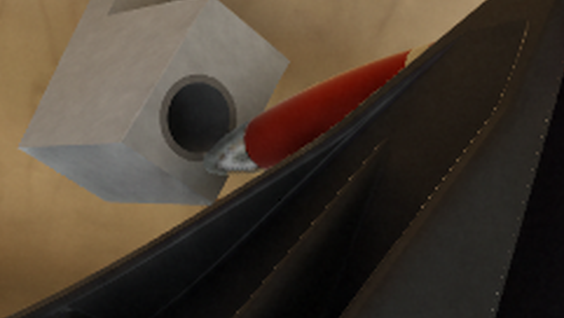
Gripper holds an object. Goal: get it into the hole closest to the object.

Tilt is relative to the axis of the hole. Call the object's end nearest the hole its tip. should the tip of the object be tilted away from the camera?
yes
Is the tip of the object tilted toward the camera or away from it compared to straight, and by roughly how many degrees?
Toward the camera, 7°
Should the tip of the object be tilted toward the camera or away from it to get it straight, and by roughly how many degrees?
Away from the camera, 7°
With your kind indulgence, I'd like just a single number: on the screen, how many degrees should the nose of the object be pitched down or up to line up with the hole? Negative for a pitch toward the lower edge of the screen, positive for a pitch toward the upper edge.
+13°
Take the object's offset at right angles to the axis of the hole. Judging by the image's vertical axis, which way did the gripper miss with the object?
Down
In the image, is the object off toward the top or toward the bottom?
Bottom
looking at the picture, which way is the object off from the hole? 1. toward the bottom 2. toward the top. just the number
1
